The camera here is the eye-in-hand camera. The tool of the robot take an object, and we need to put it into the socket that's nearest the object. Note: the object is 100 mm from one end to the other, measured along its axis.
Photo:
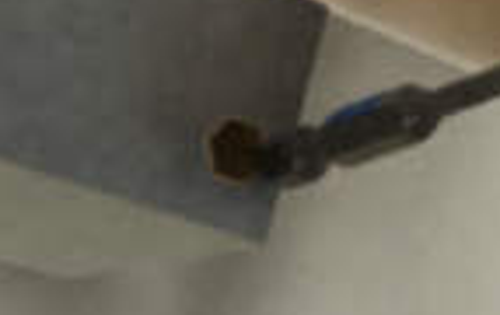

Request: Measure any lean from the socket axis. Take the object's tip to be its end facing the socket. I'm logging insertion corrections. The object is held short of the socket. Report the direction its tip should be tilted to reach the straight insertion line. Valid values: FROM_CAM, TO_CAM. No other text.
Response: TO_CAM
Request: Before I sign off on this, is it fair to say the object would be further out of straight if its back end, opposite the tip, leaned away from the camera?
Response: No
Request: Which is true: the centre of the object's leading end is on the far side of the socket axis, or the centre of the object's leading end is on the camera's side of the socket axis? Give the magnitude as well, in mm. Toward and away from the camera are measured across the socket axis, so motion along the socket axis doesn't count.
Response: 4 mm to the far side
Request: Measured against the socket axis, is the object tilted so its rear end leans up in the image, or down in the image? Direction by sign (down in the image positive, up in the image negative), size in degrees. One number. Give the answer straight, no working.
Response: -6
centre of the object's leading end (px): (277,164)
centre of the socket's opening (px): (237,150)
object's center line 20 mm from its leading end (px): (386,123)
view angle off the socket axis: 38 deg
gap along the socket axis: 2 mm
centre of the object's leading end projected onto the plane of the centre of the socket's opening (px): (269,165)
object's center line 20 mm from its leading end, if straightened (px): (393,141)
